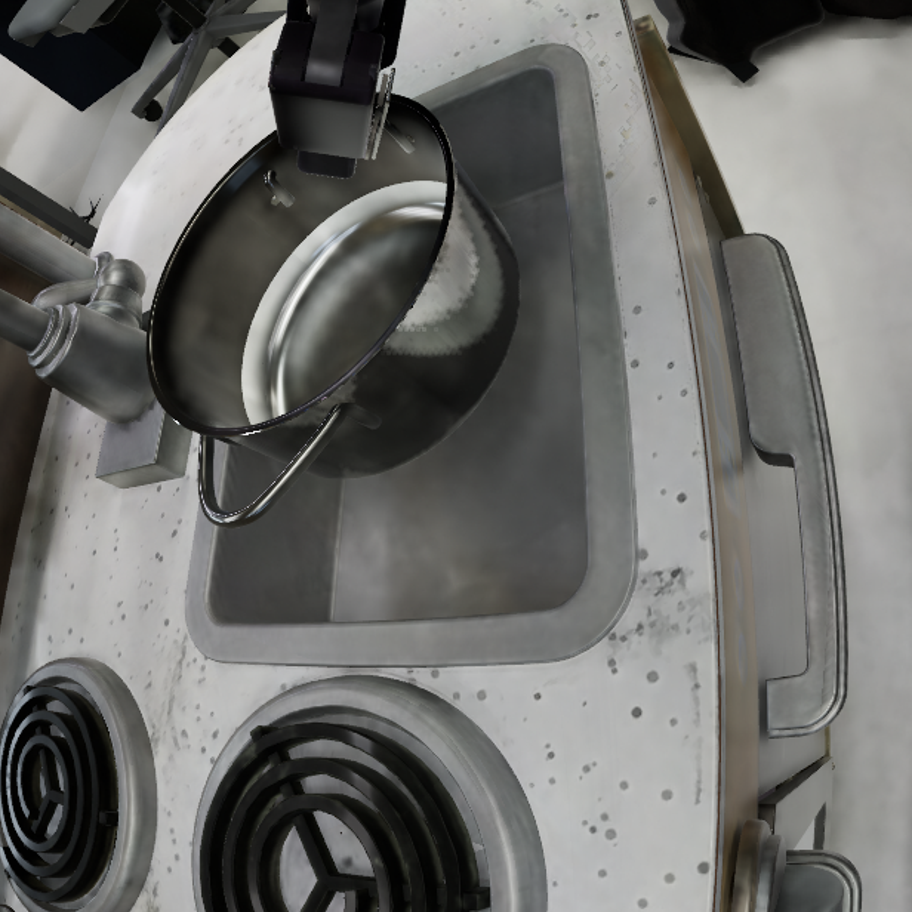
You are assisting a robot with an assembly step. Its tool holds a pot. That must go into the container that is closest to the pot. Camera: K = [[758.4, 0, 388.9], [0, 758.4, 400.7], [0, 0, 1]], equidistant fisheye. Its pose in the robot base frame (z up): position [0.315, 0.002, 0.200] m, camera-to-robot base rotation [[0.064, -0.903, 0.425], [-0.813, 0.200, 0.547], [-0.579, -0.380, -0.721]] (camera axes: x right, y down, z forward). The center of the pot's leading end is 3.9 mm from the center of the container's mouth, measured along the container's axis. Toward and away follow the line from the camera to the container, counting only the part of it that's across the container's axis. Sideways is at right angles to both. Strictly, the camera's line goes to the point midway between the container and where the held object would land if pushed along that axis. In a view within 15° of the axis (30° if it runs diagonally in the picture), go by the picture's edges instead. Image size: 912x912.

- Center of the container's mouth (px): [382, 326]
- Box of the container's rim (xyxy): [203, 56, 587, 625]
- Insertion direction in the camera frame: [0.58, 0.38, 0.72]
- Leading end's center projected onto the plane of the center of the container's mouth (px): [392, 339]
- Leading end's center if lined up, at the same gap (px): [376, 321]

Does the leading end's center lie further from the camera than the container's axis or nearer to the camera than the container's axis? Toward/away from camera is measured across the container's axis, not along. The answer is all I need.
Nearer

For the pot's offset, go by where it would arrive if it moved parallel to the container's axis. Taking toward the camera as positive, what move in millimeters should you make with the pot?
-9 mm

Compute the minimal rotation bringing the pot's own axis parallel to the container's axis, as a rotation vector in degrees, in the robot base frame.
[-2, 0, 0]

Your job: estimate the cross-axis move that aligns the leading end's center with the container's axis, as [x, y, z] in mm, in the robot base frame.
[7.5, 5.2, 0.0]

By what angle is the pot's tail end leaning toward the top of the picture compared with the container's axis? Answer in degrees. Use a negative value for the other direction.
1

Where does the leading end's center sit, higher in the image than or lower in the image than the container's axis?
Lower

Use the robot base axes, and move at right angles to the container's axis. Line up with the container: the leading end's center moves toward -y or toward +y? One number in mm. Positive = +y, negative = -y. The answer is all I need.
5

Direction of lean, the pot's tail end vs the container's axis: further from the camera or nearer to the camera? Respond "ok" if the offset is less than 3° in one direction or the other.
ok
